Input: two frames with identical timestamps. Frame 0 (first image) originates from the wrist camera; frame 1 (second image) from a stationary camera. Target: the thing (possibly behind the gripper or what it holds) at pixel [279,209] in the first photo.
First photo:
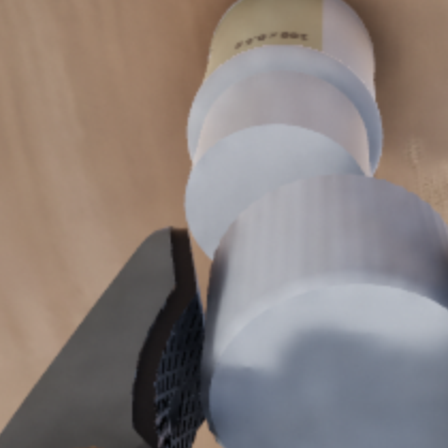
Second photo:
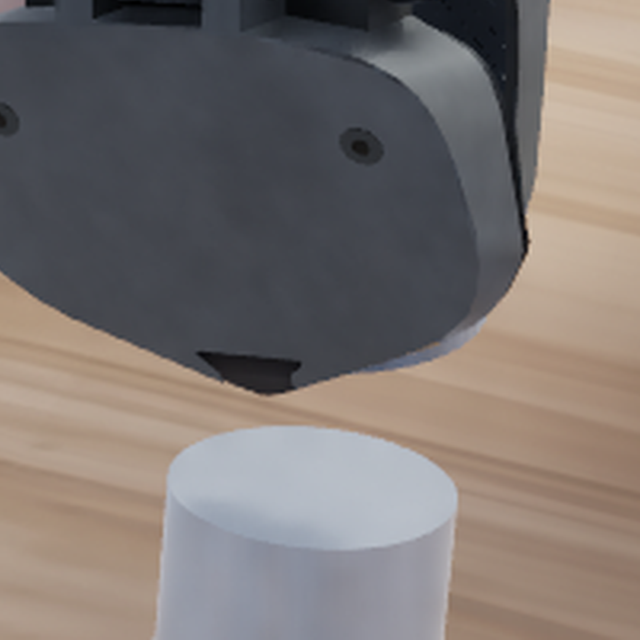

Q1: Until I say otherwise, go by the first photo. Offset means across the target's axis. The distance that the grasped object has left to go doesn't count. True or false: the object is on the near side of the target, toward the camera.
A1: True

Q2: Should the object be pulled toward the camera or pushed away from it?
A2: pushed

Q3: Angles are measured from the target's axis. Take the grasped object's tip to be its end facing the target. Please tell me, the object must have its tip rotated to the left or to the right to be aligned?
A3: To the right.

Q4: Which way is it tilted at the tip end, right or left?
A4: left

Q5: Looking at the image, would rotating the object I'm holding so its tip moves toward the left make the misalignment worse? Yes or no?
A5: Yes

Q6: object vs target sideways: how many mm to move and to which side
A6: 9.5 mm, left

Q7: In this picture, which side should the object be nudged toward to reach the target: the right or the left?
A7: It should be nudged toward the left.

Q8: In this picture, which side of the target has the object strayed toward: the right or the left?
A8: It has strayed toward the right.
